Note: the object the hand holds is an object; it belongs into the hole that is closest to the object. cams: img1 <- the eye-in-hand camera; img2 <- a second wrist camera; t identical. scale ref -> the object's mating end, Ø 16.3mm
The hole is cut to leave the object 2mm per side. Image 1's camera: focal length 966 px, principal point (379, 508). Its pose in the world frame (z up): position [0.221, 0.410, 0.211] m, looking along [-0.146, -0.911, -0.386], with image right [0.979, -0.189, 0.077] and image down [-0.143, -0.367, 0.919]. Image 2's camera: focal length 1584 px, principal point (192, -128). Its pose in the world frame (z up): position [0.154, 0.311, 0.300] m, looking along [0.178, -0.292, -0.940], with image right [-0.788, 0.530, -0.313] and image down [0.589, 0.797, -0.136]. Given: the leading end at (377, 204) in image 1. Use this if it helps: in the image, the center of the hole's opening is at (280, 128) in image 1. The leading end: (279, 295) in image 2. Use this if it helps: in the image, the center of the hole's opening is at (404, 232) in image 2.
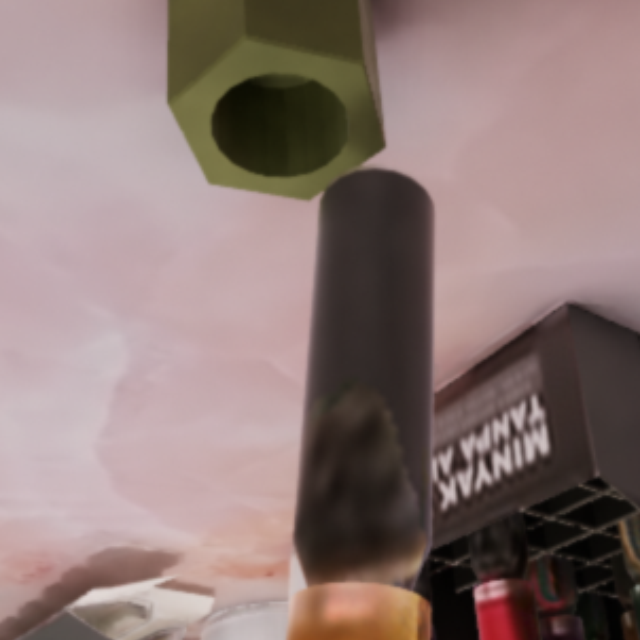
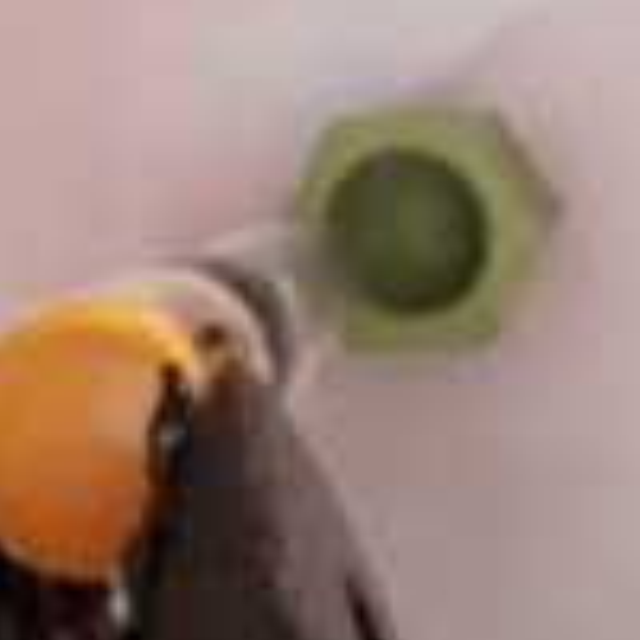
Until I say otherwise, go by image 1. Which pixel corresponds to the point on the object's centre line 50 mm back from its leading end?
(360, 533)
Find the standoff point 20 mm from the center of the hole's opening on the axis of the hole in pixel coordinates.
(286, 239)
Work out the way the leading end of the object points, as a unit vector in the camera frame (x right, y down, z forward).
[0.04, -0.91, 0.42]
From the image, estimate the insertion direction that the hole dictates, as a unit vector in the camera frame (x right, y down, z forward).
[-0.08, -0.92, 0.39]
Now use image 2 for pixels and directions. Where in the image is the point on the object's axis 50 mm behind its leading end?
(193, 356)
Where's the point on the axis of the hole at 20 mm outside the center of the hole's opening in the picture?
(371, 246)
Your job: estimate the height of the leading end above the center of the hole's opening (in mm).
15.9 mm
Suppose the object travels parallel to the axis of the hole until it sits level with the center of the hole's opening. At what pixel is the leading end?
(313, 280)
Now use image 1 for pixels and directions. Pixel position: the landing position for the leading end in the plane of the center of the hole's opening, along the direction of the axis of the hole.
(369, 117)
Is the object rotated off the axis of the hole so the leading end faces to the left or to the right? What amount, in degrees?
Right, 6.6°
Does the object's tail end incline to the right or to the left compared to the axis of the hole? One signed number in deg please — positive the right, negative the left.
-6.6
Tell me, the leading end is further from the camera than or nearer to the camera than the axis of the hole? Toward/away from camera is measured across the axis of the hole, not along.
Nearer
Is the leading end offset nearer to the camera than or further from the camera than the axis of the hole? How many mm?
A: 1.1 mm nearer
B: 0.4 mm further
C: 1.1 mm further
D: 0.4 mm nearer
A
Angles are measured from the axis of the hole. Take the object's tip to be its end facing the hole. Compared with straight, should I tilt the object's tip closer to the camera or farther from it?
Closer to the camera.
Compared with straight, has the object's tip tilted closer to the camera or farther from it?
Farther from the camera.
